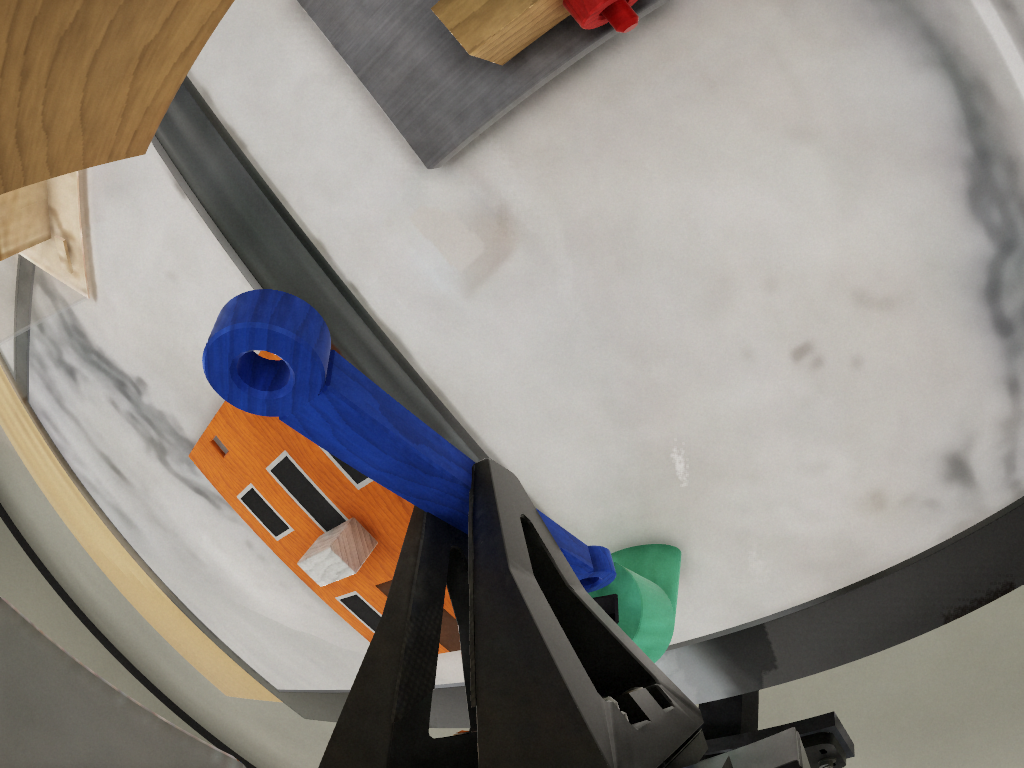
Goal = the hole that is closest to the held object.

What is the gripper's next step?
Tilt the held object's back end 2 degrees toward the bottom of the picture and 5 degrees away from the viewer, pivoting on its leading end. Turn it 12 degrees clockwise, as seen from its back end. Shift the held object 13.5 mm toward the bottom of the picture and 2.5 mm away from the viewer. Then push it straight in.
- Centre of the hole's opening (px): (588, 613)
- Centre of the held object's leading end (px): (595, 578)
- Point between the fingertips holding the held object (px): (464, 483)
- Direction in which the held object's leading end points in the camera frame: [0.51, 0.54, 0.67]
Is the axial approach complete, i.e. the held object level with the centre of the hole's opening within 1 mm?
No
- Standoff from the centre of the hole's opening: 9.9 mm
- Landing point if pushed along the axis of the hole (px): (607, 583)
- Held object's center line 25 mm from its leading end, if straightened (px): (560, 561)
